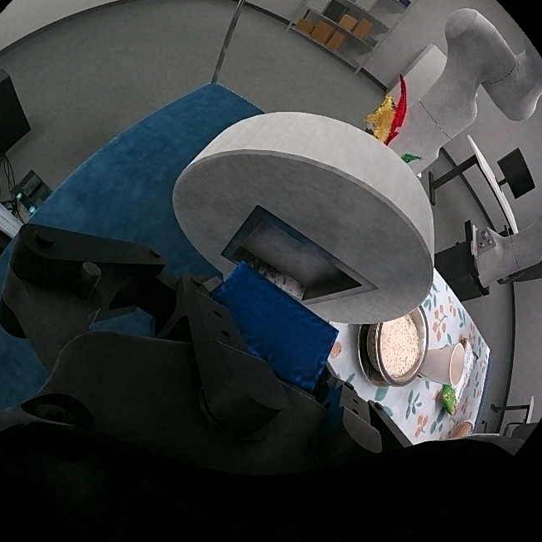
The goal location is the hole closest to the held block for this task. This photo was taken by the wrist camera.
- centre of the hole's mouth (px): (288, 270)
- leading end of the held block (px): (269, 313)
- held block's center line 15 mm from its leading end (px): (257, 333)
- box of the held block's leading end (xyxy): [218, 259, 340, 346]
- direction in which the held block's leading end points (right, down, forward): [0.51, -0.62, 0.60]
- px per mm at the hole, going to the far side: 0.7
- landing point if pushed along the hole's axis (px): (286, 276)
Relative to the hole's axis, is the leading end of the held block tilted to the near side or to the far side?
far side
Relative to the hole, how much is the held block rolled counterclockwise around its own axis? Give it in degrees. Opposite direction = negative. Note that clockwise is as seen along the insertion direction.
6
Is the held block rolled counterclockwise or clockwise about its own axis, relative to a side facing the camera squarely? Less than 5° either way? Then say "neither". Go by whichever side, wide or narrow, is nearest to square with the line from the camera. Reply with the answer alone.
clockwise
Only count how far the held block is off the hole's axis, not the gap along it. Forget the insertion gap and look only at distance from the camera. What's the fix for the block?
Move it toward the camera.
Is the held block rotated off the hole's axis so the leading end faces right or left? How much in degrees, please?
6° right
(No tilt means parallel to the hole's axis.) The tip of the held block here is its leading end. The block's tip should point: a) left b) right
a
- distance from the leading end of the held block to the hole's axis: 0.010 m
